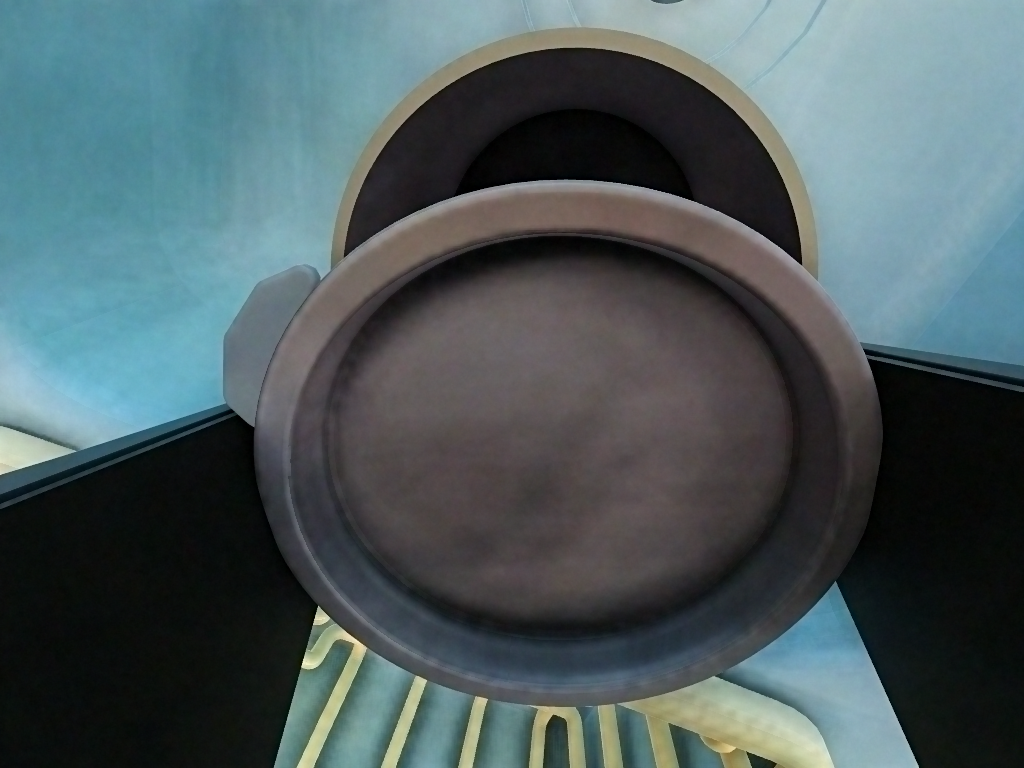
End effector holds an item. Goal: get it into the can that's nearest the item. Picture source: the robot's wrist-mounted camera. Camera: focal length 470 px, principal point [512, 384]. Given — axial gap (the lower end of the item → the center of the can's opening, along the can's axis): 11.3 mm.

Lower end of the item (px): [553, 468]
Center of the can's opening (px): [556, 317]
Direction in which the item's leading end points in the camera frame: [0.05, -0.39, 0.92]
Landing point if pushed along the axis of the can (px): [557, 423]
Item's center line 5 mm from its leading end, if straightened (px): [550, 494]

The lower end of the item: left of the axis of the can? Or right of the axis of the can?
Right

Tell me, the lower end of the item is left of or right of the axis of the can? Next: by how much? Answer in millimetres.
Right, 1.9 mm

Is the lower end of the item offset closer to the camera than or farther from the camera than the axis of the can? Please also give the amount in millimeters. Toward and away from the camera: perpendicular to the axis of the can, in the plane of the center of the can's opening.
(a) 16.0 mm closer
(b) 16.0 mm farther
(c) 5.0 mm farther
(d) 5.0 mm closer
b

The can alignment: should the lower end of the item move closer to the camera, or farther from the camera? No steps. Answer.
Closer

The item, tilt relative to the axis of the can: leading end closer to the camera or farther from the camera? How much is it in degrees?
Farther, 3°

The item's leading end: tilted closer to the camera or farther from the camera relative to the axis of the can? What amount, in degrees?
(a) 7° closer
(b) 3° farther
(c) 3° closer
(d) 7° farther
b
